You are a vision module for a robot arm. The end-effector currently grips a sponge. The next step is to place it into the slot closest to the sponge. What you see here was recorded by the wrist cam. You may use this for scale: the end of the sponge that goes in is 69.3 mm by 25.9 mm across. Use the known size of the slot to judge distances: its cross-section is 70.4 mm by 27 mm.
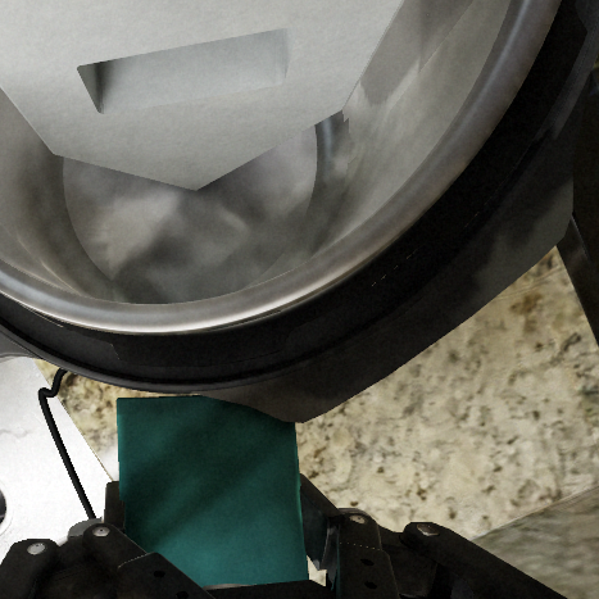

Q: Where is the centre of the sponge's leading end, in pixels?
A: [200, 399]

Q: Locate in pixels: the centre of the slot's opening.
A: [185, 76]

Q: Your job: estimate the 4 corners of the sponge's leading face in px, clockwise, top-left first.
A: [115, 396], [294, 388], [271, 401], [119, 408]

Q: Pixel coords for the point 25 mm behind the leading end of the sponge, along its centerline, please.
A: [204, 459]

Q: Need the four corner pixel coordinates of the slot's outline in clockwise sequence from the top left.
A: [75, 66], [300, 23], [283, 84], [98, 115]

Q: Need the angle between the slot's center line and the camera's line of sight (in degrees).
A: 59

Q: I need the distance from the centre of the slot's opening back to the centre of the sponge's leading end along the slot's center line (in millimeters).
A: 112.6

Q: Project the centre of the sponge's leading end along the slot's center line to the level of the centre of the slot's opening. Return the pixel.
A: [186, 76]

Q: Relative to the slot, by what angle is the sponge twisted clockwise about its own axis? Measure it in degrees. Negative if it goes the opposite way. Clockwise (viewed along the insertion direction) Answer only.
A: 11

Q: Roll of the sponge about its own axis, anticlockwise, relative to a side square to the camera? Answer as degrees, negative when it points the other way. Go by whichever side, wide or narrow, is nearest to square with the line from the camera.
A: -9

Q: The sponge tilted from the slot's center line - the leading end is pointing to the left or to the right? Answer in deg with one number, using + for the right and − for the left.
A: -1

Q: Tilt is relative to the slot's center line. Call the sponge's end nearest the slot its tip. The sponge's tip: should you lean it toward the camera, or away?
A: toward

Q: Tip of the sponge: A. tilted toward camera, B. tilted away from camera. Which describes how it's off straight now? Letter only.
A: B

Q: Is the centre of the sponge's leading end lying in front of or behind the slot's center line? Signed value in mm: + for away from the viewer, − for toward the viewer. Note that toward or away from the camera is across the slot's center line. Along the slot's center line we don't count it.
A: 0.4
